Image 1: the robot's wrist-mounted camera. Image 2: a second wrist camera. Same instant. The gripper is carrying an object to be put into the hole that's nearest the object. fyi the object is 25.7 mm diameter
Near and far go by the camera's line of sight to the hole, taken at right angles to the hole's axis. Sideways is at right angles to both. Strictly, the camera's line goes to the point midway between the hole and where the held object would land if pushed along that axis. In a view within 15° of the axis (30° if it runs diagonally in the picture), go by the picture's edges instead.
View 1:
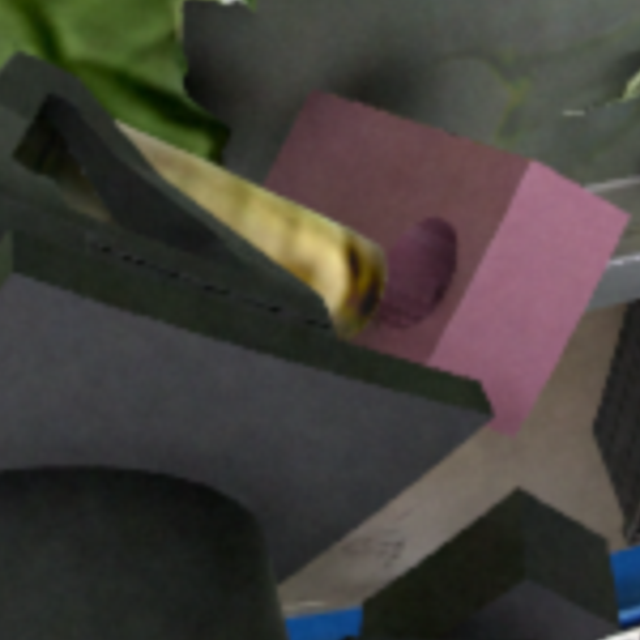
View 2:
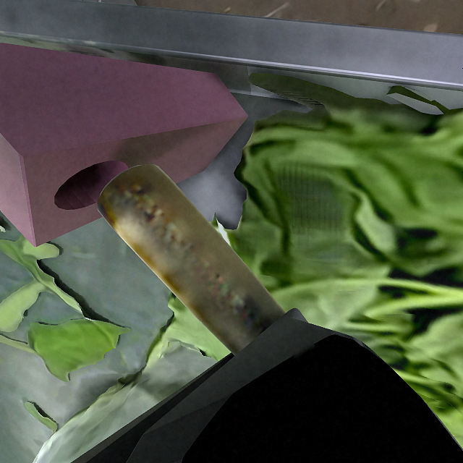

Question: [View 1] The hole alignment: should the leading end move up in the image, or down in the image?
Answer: Up

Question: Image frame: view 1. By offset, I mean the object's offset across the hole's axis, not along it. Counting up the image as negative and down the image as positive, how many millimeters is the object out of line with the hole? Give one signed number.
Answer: +10.1 mm

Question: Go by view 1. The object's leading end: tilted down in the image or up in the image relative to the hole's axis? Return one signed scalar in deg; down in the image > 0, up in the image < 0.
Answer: -1

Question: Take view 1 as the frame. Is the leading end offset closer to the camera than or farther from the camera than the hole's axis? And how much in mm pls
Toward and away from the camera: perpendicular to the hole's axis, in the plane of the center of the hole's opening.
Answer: Farther, 4.5 mm

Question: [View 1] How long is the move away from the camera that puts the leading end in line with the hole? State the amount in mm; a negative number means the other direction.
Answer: -4.5

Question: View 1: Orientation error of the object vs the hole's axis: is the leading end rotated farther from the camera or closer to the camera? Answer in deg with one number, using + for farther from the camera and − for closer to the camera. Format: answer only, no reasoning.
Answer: -1
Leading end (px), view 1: (357, 296)
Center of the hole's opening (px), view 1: (415, 273)
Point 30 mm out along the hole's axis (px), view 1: (309, 222)
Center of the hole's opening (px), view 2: (95, 186)
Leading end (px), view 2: (126, 184)
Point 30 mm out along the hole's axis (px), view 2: (149, 248)
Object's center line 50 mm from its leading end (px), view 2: (221, 288)
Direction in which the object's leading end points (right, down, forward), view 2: [-0.65, -0.75, -0.09]
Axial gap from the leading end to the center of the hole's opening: 8.4 mm
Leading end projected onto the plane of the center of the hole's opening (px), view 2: (110, 165)
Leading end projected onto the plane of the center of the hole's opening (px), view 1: (385, 309)
